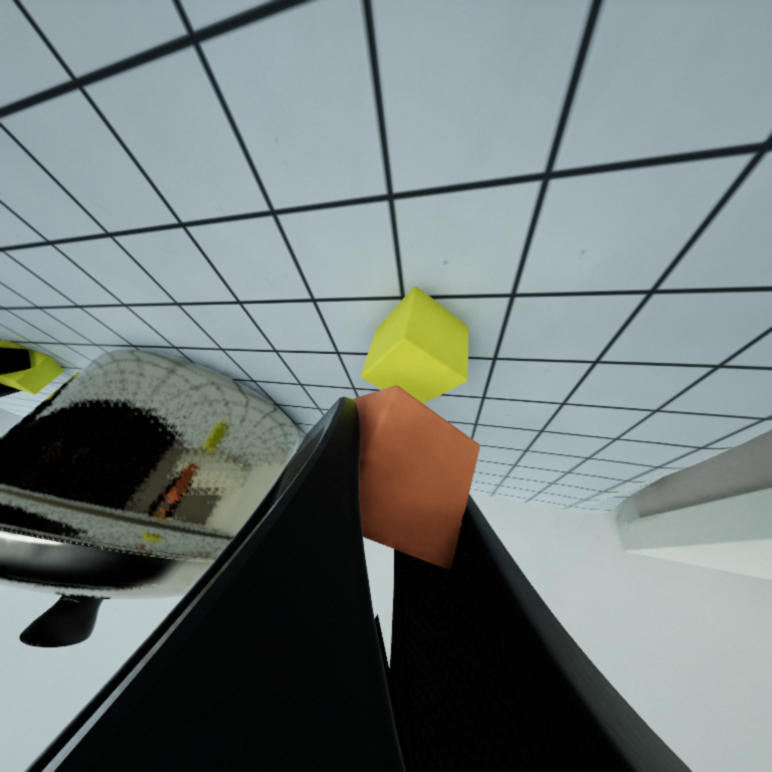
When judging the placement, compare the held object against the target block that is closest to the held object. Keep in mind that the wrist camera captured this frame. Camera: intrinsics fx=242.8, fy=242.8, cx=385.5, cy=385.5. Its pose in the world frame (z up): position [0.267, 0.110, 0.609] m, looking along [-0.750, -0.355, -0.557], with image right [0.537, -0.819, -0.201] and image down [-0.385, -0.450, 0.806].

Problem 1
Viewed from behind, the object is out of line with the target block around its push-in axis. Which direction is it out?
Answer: Clockwise

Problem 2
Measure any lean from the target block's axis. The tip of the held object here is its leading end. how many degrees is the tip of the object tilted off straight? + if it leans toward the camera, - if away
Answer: +8°

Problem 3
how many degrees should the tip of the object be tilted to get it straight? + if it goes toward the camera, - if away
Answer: -8°

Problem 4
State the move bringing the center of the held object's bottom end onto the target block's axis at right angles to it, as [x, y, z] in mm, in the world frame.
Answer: [-11.7, -5.8, 0.0]

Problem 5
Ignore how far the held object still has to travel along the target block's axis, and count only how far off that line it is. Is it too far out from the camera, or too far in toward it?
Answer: Too far in toward the camera, 13.0 mm.

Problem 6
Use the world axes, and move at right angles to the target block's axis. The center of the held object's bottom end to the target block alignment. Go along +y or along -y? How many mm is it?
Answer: 5.8 mm -y

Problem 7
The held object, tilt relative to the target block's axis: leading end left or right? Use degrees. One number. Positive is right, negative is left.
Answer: 11

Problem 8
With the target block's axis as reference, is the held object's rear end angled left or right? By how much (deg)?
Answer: 11 degrees left

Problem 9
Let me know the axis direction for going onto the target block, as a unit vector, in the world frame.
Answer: [0.00, 0.00, -1.00]

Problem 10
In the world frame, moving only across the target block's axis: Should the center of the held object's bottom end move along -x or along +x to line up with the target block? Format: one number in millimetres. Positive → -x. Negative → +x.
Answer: 11.7

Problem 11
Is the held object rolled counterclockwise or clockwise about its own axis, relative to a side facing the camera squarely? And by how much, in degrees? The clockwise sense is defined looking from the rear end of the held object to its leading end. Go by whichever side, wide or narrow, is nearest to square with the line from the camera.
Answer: 32 degrees clockwise

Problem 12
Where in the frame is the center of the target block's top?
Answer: (410, 379)

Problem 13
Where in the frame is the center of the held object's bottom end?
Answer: (407, 420)

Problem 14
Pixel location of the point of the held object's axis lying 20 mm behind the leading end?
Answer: (383, 480)

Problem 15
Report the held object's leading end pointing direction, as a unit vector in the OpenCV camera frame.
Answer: [0.38, -0.83, 0.41]

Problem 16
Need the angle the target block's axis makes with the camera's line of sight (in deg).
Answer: 54

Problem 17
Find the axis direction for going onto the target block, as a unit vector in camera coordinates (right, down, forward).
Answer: [0.20, -0.81, 0.56]

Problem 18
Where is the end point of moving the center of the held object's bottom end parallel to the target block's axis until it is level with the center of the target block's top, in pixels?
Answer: (417, 361)
